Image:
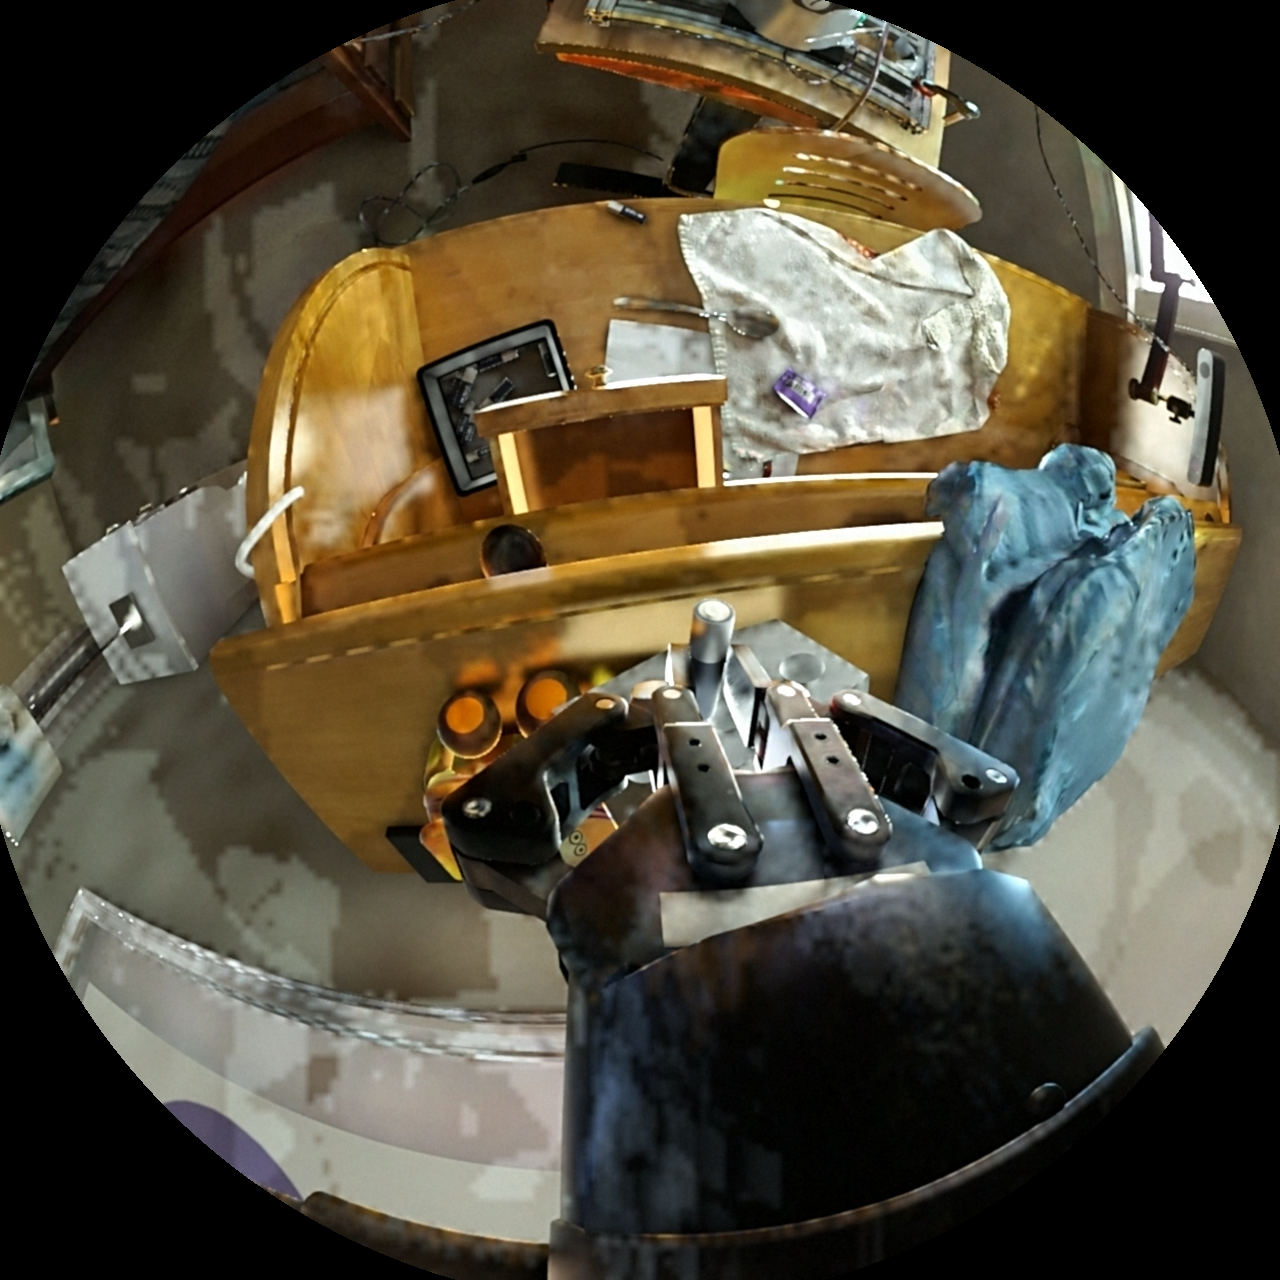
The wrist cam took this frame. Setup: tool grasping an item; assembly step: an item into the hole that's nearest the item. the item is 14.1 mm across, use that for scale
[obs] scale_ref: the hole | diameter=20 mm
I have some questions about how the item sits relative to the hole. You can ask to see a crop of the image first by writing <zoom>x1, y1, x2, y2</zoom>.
<zoom>600, 560, 790, 750</zoom>
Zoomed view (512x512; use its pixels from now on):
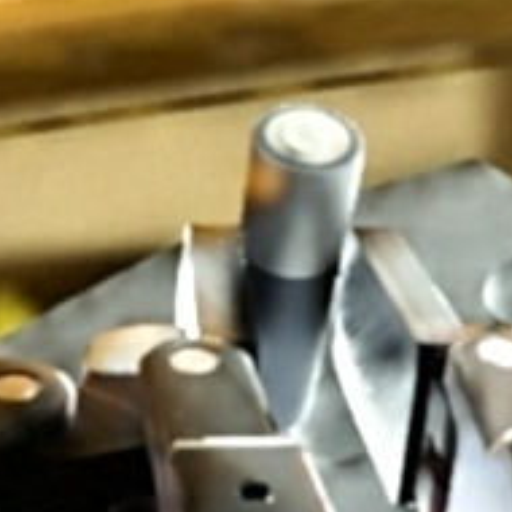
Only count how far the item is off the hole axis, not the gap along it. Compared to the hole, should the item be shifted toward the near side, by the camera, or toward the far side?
Toward the near side, 2.3 mm.
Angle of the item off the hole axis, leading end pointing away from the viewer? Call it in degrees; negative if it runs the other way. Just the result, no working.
6
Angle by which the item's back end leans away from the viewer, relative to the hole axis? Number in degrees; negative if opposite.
-6
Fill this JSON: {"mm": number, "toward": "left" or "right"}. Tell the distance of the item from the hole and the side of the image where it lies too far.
{"mm": 12.8, "toward": "left"}
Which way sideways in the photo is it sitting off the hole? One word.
left
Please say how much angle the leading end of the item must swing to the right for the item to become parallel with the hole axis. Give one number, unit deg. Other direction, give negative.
16
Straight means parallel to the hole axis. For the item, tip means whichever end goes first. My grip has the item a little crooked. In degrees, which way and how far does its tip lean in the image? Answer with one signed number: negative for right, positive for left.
16°
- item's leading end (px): [263, 400]
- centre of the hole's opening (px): [353, 411]
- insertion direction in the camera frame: [0.25, 0.79, 0.56]
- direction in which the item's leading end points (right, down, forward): [-0.02, 0.76, 0.65]
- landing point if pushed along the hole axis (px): [268, 418]
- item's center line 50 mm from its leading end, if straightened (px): [194, 120]
